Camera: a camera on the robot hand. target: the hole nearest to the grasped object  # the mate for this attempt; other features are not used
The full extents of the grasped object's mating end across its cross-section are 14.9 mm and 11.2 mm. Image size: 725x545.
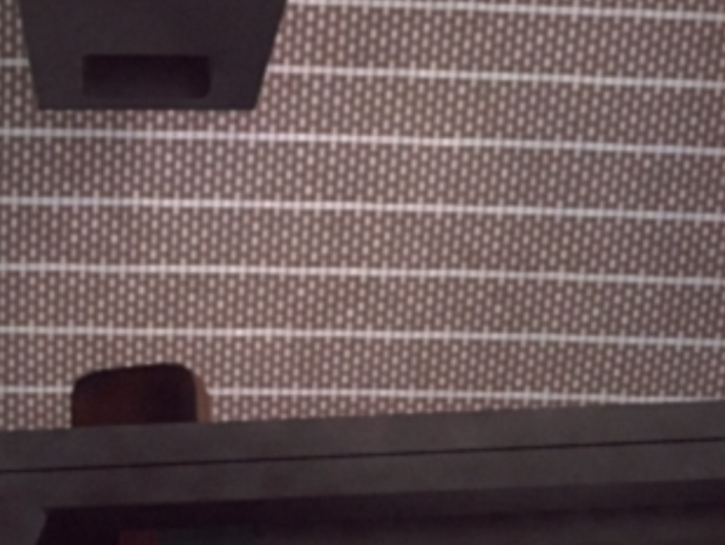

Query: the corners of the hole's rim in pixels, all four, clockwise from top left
[77, 54], [217, 55], [208, 98], [81, 98]
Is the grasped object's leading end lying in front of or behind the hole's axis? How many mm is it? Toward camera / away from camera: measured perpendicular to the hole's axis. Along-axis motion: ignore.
8.3 mm behind
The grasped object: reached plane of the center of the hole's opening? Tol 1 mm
no
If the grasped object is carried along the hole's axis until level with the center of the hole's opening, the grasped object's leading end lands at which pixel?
[138, 104]
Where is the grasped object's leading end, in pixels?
[140, 370]
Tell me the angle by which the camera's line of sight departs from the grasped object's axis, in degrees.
80
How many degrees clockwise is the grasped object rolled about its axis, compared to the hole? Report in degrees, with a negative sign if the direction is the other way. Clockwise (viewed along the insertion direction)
-16
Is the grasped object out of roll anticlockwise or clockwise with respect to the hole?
anticlockwise
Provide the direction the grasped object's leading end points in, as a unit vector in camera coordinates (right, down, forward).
[-0.05, -0.94, 0.34]
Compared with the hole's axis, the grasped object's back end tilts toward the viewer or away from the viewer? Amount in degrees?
1° toward
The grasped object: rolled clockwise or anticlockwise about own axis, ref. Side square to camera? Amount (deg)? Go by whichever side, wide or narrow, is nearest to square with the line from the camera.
15° anticlockwise
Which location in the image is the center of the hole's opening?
[146, 77]
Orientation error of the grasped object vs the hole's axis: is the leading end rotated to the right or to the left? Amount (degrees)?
1° left
